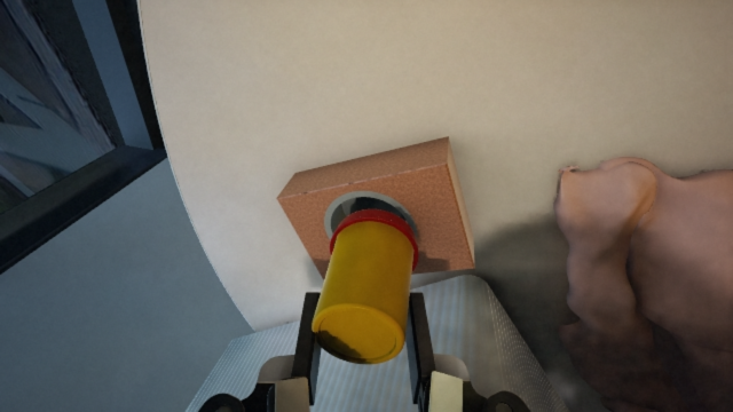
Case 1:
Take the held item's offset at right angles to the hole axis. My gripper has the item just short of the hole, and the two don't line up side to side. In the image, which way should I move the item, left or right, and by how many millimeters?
Left, 4.9 mm
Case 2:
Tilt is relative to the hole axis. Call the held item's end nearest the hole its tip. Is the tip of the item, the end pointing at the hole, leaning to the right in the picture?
No
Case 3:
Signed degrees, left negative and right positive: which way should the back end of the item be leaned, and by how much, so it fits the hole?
-3°
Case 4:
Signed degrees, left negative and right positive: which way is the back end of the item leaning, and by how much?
+3°
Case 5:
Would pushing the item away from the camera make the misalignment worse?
No
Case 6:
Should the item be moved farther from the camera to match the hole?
Yes
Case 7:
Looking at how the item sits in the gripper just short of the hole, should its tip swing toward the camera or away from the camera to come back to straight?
Its tip should swing 3° toward the camera.
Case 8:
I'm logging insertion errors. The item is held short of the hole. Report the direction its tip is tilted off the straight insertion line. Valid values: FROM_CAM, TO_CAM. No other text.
FROM_CAM
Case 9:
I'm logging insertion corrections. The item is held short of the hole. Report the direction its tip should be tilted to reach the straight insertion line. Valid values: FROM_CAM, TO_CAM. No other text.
TO_CAM
